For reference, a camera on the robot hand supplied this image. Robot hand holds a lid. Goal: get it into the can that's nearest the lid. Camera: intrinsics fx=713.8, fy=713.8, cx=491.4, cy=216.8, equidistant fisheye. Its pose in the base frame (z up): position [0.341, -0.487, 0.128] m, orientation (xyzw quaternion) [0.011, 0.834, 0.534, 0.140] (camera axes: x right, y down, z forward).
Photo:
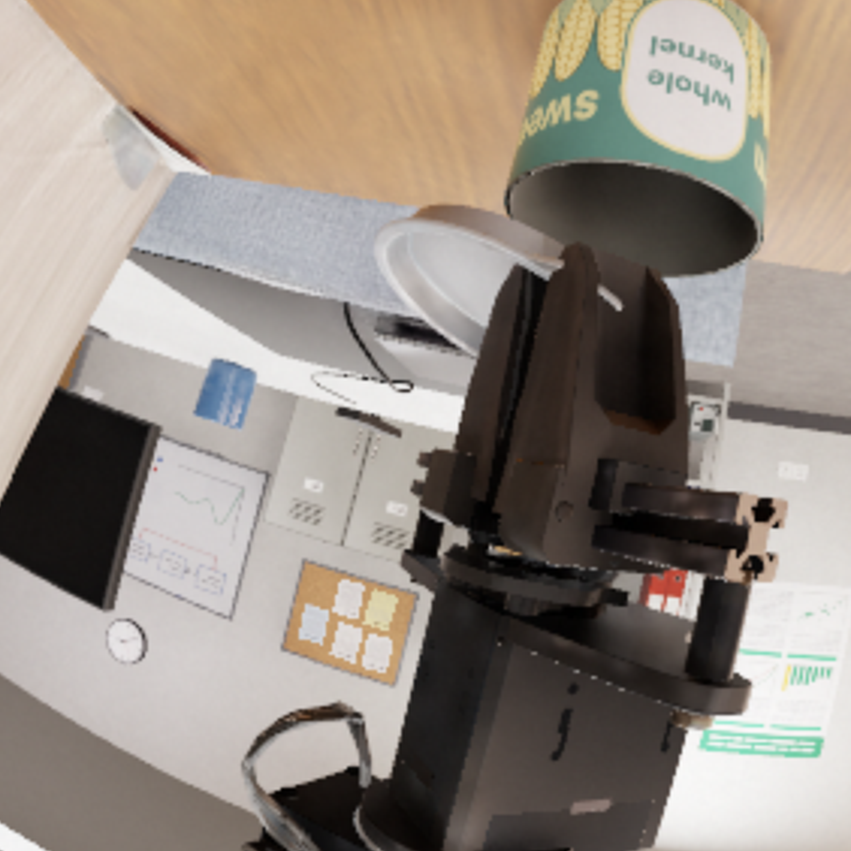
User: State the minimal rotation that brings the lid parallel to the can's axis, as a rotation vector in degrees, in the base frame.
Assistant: [-9, -14, 0]
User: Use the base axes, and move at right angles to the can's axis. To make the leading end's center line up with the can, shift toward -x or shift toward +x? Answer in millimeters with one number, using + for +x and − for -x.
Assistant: -22
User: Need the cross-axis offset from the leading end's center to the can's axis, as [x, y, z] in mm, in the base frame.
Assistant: [-21.9, 10.6, 0.0]
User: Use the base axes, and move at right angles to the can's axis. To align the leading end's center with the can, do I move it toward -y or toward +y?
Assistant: +y
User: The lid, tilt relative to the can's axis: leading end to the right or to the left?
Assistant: Right
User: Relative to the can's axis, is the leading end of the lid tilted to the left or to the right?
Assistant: Right
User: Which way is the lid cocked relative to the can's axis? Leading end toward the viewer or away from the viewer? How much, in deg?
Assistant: Away, 7.5 deg
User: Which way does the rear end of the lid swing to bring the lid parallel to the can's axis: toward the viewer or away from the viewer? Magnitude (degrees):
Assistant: Away, 7.5 deg
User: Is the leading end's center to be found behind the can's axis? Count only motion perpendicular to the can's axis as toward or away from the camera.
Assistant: No
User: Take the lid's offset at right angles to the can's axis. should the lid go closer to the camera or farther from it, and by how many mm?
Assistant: farther from the camera, 8 mm
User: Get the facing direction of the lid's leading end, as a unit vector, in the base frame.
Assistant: [-0.24, 0.16, -0.96]
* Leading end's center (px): [519, 290]
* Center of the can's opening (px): [632, 226]
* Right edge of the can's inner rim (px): [753, 249]
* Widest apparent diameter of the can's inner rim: 250 px
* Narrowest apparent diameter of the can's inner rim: 106 px
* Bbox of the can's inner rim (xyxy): [511, 161, 757, 274]
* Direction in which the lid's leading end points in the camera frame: [0.47, -0.76, 0.46]
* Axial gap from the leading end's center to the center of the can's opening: 24 mm
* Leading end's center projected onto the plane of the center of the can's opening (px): [540, 195]
